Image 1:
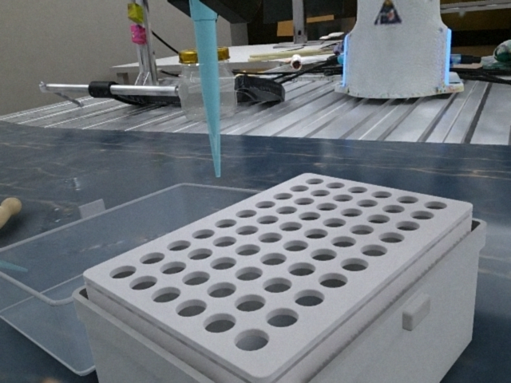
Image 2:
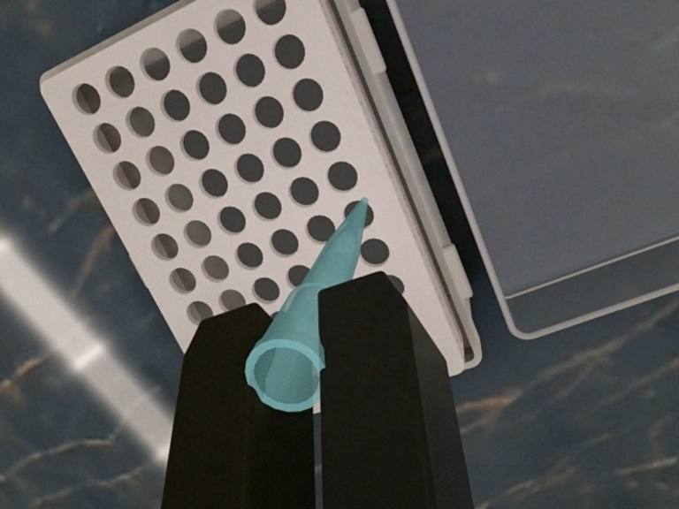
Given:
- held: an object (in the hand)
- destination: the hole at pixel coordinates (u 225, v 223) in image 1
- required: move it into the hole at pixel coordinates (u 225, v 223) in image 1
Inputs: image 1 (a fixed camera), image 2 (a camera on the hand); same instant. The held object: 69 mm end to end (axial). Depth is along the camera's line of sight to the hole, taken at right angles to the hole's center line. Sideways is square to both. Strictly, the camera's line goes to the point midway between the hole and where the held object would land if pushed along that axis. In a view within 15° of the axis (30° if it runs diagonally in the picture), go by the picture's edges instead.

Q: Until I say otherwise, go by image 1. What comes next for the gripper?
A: Move the object 8 mm towards the camera. Then push it straight in.
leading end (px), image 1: (218, 176)
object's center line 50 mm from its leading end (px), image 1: (204, 29)
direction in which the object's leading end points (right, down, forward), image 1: [0.06, 0.94, 0.33]
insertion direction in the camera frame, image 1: [0.08, 0.94, 0.34]
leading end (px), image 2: (364, 200)
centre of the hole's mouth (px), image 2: (341, 177)
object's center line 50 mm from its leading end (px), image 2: (319, 298)
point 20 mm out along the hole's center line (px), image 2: (327, 197)
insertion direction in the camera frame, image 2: [0.16, -0.34, 0.93]
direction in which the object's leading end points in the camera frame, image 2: [0.17, -0.36, 0.92]
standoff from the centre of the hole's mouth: 15 mm
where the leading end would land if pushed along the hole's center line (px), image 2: (372, 184)
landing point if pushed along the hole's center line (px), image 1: (222, 215)
